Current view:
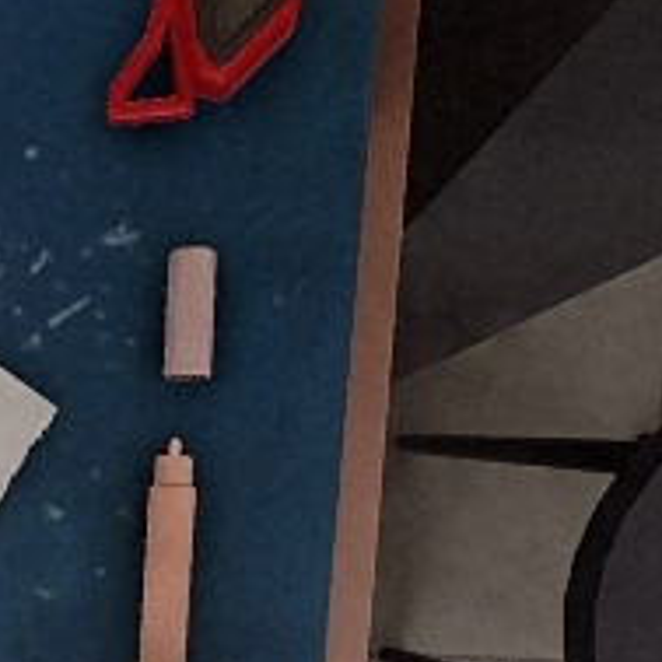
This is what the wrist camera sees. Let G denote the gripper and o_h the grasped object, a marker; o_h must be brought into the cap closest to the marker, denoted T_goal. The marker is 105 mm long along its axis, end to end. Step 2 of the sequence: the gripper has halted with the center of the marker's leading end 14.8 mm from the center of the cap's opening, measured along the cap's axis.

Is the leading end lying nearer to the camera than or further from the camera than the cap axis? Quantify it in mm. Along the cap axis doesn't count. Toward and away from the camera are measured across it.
Hard to tell from this view: probably between 8.0 mm nearer and 16.0 mm further. I'd look again from closer, or from another side.
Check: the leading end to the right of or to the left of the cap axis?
left
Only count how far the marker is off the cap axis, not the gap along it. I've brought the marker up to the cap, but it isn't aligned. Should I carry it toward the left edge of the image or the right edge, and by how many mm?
The right edge, 2.2 mm
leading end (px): [175, 438]
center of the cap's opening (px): [187, 378]
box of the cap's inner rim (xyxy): [167, 374, 207, 380]
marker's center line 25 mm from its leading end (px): [169, 540]
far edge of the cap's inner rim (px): [186, 380]
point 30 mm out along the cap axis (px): [181, 501]
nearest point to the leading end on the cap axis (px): [184, 439]
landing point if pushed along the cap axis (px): [178, 376]
